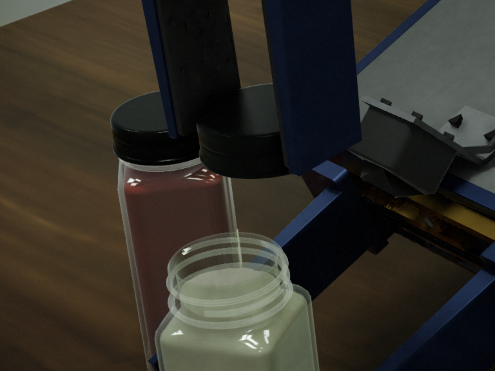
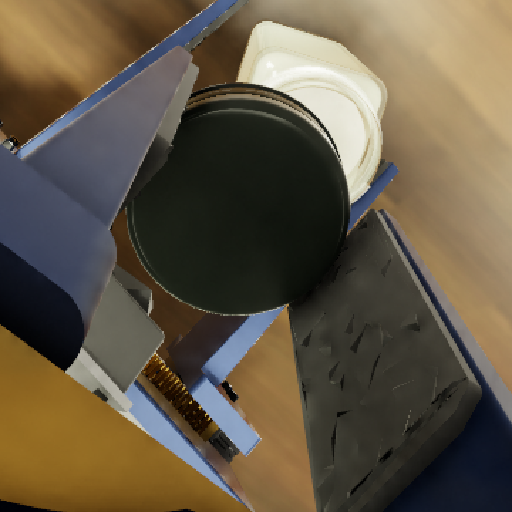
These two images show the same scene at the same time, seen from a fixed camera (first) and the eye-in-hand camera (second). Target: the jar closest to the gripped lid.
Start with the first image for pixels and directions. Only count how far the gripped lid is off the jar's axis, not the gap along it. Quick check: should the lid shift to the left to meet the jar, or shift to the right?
It should shift to the left.

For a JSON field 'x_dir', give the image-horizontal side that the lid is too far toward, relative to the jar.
right

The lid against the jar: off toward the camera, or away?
toward the camera

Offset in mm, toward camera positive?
7 mm

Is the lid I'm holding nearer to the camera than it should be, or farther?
It's nearer than it should be.
